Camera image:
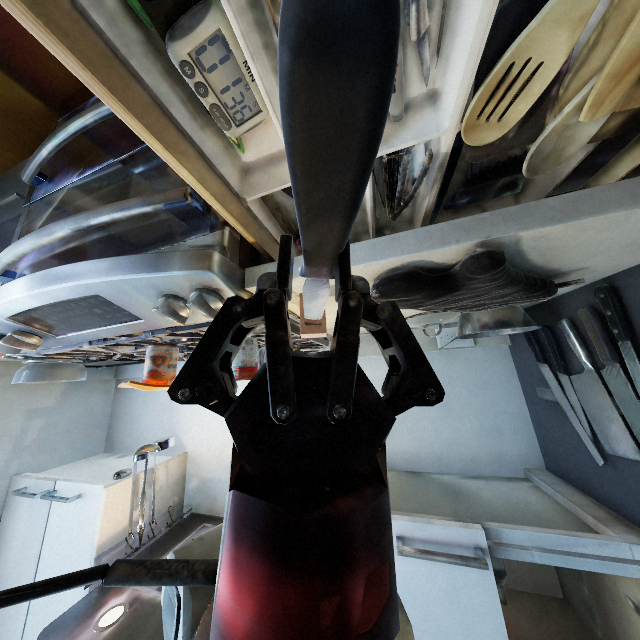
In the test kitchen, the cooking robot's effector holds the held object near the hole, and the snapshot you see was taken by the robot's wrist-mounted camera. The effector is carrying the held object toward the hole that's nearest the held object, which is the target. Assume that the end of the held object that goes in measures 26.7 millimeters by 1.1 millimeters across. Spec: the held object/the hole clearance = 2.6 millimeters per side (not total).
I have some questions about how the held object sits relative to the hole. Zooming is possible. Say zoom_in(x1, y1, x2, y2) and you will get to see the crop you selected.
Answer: zoom_in(260, 260, 360, 360)
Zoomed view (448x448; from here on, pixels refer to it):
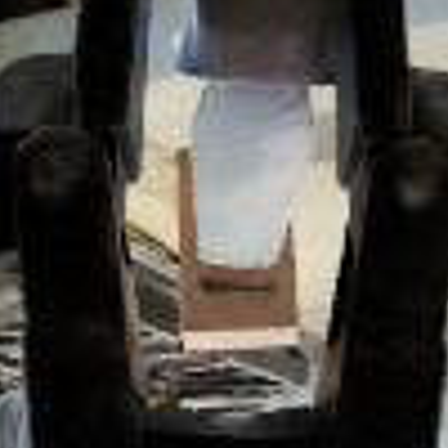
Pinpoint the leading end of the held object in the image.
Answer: (238, 265)
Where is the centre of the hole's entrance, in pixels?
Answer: (236, 284)
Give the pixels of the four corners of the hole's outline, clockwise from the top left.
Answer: (197, 278), (275, 275), (276, 290), (197, 294)
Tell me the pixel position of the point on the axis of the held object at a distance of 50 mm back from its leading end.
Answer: (240, 224)
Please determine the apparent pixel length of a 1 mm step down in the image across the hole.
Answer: 2.4
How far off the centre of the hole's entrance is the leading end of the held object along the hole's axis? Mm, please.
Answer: Unclear when looking along the axis: about 46 to 84 mm. A look from the side would settle it.
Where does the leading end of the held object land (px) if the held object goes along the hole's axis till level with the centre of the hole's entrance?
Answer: (237, 298)
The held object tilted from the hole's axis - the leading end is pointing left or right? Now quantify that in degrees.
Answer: left, 1 deg
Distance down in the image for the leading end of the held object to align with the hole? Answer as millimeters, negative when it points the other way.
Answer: -6
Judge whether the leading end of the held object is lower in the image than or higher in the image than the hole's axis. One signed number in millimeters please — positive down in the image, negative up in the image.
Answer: 6
